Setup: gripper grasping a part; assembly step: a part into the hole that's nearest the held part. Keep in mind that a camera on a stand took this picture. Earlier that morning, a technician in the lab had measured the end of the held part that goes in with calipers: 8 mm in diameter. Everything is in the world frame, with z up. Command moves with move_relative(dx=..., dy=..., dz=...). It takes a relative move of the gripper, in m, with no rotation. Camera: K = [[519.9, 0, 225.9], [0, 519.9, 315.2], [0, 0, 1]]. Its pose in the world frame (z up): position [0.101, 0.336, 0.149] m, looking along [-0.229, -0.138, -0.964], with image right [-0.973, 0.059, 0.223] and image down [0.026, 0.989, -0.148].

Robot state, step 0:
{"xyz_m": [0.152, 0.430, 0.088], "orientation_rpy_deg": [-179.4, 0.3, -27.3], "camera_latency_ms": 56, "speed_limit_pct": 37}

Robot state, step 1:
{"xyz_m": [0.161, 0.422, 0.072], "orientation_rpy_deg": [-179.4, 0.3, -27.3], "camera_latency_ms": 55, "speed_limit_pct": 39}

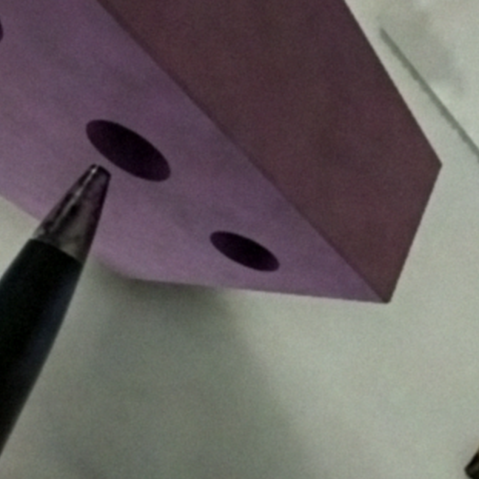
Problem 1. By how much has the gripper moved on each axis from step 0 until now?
[0.009, -0.008, -0.016]
